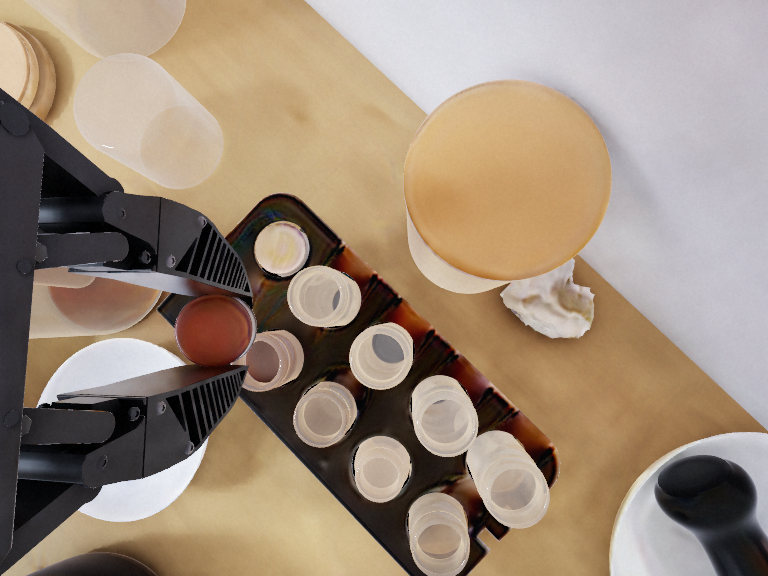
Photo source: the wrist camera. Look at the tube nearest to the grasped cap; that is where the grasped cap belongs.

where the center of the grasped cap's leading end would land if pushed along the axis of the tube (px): (234, 328)
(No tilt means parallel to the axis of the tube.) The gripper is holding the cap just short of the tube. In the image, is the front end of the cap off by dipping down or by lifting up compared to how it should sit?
up
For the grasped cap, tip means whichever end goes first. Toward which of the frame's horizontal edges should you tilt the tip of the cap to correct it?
Toward the bottom edge
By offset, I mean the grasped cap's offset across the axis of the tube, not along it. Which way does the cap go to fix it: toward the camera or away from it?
Toward the camera, 8.0 mm.
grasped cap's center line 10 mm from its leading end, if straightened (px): (209, 329)
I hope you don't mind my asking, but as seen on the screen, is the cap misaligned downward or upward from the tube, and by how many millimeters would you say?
Upward, 18.0 mm
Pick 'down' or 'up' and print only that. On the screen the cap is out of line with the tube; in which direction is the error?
up
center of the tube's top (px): (256, 363)
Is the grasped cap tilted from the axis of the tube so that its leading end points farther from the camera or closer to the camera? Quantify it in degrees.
15° farther
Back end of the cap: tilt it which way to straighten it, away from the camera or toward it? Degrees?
Away from the camera, 15°
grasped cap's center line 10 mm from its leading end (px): (215, 329)
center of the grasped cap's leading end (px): (220, 328)
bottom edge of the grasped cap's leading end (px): (225, 364)
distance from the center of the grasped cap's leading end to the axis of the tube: 19.7 mm
